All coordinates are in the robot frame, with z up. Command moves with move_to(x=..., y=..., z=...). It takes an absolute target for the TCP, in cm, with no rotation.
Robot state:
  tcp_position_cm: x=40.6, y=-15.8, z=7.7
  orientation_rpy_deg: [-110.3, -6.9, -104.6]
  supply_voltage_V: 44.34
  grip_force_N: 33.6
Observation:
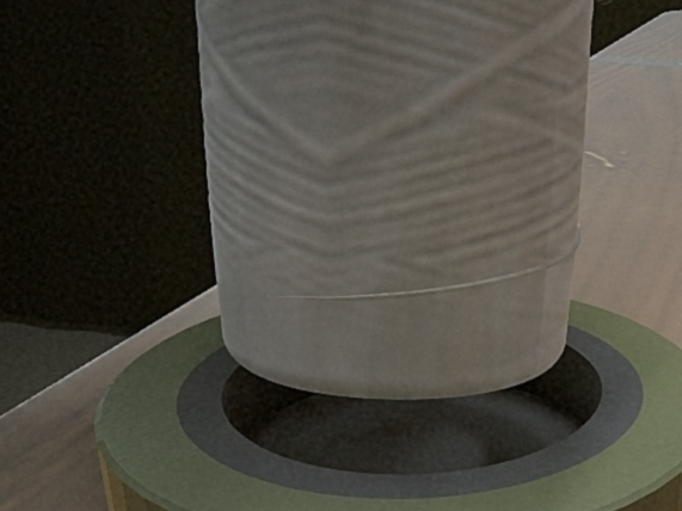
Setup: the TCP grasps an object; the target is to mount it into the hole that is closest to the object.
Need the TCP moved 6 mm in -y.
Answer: move_to(x=40.6, y=-16.4, z=7.7)
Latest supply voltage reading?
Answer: 44.34 V
